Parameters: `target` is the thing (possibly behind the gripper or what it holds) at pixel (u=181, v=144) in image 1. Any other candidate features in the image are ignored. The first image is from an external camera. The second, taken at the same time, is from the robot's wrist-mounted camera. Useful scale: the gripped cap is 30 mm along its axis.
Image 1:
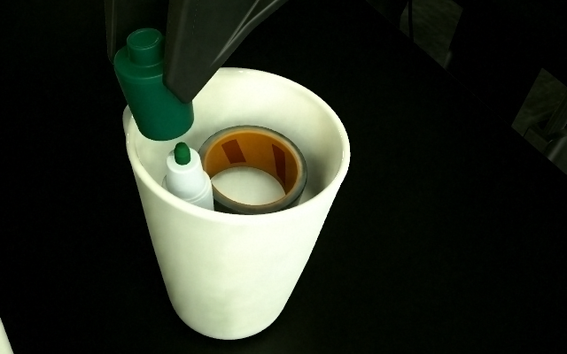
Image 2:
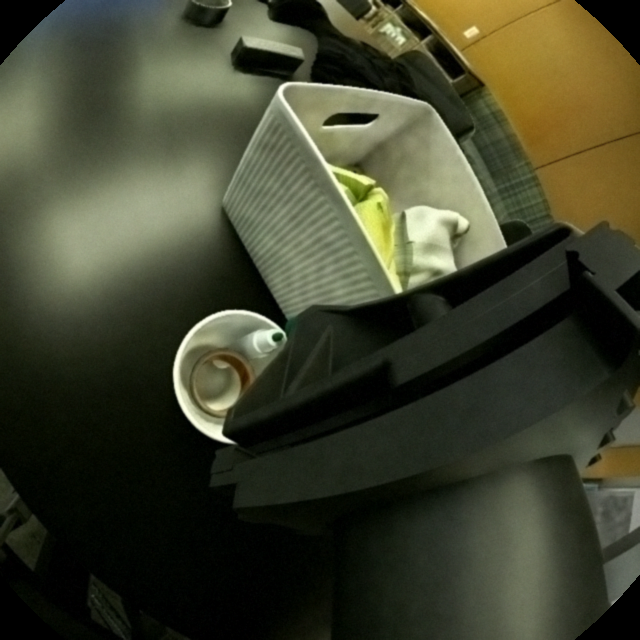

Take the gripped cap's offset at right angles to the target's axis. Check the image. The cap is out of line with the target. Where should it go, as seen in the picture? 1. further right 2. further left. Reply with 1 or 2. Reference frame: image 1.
1

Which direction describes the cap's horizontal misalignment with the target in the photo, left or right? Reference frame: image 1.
Left

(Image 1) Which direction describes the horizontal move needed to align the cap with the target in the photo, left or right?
Right

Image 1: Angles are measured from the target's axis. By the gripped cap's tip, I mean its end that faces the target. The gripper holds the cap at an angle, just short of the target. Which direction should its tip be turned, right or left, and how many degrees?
Left, 9 degrees
